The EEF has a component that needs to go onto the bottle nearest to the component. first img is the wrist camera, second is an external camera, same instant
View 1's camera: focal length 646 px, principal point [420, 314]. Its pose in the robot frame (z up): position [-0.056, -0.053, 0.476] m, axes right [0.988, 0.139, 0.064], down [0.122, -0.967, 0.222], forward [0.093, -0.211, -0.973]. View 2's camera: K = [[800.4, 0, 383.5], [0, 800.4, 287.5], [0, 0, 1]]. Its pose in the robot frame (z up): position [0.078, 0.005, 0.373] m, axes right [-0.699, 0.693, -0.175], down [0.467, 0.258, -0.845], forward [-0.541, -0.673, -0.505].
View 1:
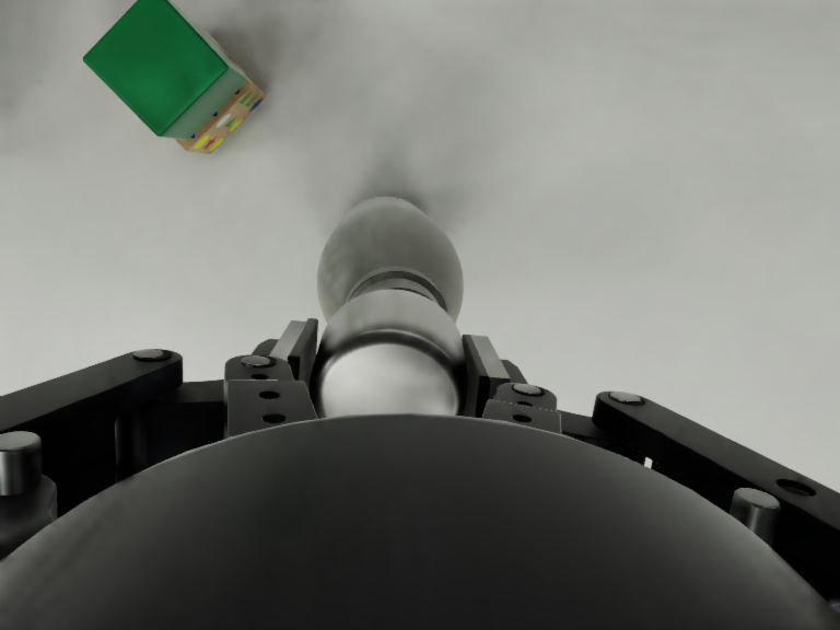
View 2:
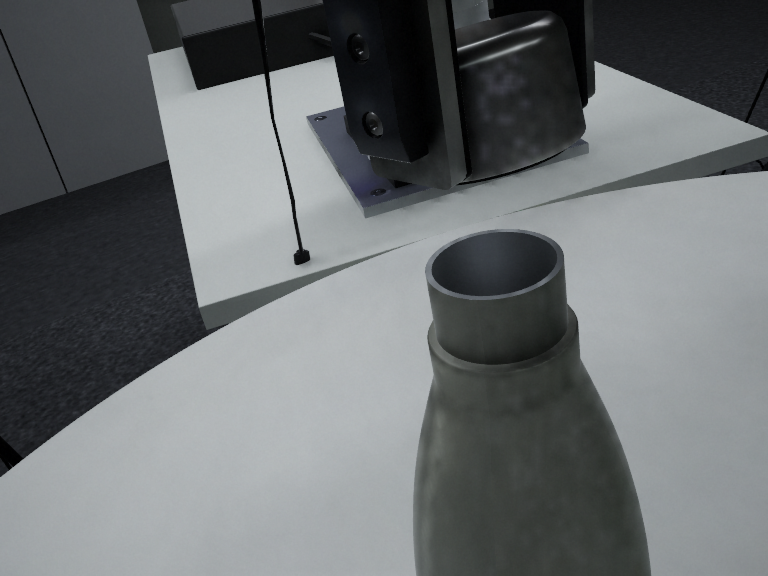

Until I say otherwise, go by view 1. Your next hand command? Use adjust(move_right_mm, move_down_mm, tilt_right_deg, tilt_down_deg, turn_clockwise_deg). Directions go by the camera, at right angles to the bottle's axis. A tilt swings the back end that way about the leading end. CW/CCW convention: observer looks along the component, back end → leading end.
adjust(2.4, 2.2, 3, -10, 0)
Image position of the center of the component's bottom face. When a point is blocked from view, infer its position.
[391, 353]
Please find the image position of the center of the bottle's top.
[398, 337]
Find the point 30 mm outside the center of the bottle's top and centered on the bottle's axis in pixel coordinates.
[401, 366]
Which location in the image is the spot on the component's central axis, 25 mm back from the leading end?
[389, 400]
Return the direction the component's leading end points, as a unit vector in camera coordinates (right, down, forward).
[-0.02, -0.39, 0.92]
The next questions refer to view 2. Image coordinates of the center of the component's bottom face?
[495, 156]
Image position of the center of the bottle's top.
[493, 261]
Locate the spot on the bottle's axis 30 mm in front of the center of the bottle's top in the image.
[478, 140]
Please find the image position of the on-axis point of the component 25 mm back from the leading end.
[466, 40]
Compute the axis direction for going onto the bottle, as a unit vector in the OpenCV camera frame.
[0.17, 0.85, 0.50]
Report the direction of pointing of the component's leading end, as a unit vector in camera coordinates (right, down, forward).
[0.29, 0.89, 0.36]
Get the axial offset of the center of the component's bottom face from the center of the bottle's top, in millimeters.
25.5 mm
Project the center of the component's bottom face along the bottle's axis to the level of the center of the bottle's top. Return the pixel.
[506, 258]
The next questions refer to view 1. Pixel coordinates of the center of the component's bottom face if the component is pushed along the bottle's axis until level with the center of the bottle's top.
[390, 330]
